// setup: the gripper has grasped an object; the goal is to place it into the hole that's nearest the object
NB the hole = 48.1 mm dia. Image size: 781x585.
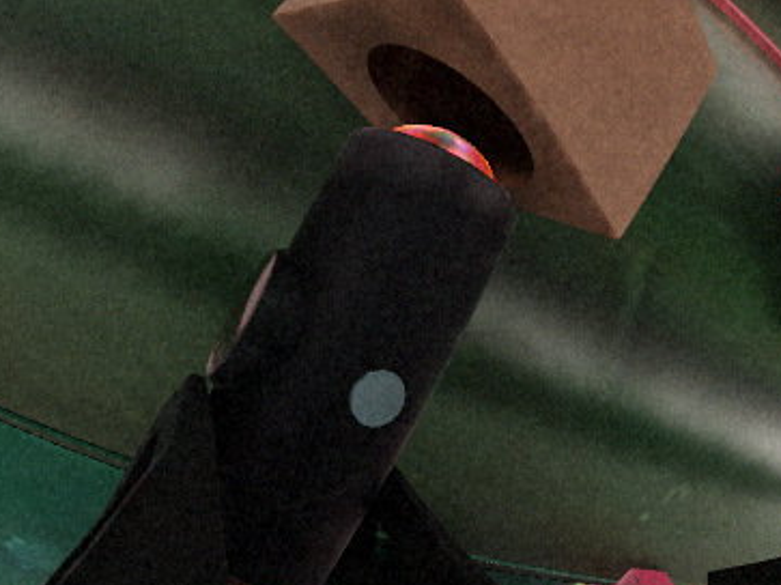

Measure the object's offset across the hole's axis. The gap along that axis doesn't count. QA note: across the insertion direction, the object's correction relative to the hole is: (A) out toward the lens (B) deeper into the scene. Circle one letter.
A

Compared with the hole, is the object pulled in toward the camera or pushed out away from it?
Pushed out

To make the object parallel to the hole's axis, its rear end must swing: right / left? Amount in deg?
Left, 12°
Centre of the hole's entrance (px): (447,118)
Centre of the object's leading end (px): (451,139)
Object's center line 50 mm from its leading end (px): (355,329)
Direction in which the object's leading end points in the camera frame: [0.47, -0.88, 0.10]
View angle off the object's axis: 69°
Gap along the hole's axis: 2.2 mm
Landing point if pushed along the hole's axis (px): (457,132)
